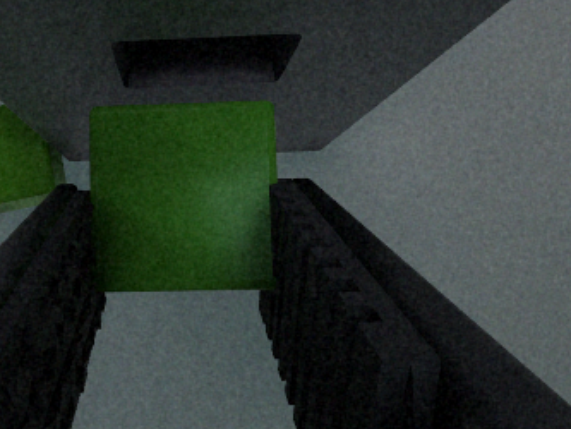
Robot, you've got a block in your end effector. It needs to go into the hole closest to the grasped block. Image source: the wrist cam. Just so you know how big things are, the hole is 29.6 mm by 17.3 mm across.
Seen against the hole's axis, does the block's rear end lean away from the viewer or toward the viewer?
Away
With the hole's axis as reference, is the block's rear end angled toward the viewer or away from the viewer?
Away
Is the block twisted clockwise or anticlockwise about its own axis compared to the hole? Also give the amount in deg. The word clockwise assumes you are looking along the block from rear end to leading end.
2° anticlockwise
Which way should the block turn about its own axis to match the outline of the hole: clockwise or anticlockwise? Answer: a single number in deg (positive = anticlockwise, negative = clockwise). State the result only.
-2
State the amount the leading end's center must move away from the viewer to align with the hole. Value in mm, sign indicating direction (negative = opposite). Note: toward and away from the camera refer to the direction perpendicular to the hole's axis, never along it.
-1.5
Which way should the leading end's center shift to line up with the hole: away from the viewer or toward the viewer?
Toward
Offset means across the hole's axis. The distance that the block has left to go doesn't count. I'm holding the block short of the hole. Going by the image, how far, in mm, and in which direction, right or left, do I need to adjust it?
4.1 mm, right
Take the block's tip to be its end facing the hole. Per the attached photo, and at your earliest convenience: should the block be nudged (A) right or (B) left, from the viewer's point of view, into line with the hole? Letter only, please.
A
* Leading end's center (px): (182,113)
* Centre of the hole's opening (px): (203,64)
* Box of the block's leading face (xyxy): [86, 97, 276, 126]
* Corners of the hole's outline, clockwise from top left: (109,41), (304,33), (278,81), (124,88)
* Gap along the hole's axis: 8.1 mm
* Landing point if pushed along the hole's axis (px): (180,69)
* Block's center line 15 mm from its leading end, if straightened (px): (185,199)
